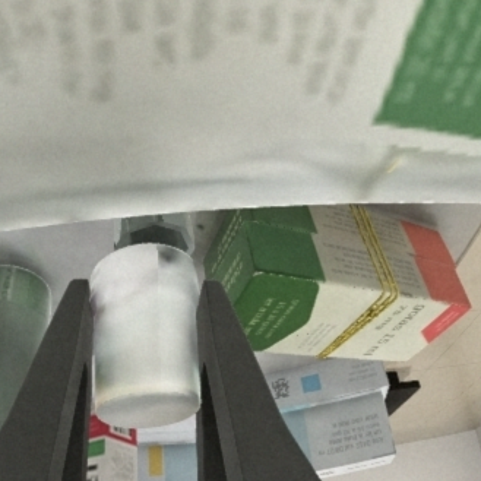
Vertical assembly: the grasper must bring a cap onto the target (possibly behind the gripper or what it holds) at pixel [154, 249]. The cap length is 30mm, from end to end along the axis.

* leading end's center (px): x=142, y=276
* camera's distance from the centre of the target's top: 9.6 cm
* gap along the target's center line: 0.0071 m
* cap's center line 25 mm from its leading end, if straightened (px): x=145, y=388
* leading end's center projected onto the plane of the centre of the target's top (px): x=142, y=250
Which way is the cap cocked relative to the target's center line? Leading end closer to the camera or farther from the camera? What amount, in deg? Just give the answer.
0 degrees
